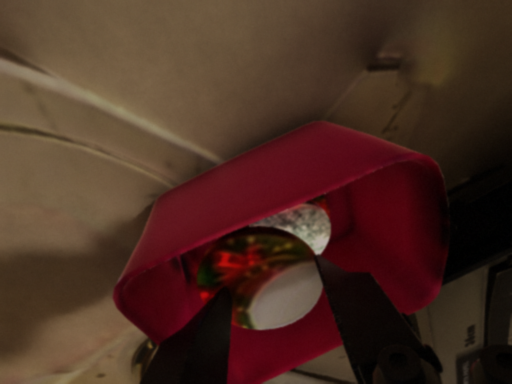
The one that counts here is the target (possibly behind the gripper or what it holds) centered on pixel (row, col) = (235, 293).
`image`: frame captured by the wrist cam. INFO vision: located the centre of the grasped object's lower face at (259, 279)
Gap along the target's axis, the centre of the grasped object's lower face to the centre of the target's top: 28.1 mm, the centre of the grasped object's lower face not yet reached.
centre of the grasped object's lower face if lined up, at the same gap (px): (313, 274)
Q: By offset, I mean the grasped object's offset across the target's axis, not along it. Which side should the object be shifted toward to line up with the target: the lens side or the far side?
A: the far side
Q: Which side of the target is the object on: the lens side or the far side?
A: the lens side
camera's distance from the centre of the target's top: 14.6 cm
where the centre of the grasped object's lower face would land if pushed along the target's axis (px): (248, 237)
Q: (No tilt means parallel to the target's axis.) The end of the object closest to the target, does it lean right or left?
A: It leans right.
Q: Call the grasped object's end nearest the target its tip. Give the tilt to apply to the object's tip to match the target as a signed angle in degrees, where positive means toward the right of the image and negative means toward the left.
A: -9.3°
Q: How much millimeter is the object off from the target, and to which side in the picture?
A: 23 mm to the left
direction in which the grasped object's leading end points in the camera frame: [0.02, -0.39, 0.92]
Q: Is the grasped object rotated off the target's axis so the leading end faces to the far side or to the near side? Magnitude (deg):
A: 10.1° to the far side
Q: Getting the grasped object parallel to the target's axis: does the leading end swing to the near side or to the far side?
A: near side
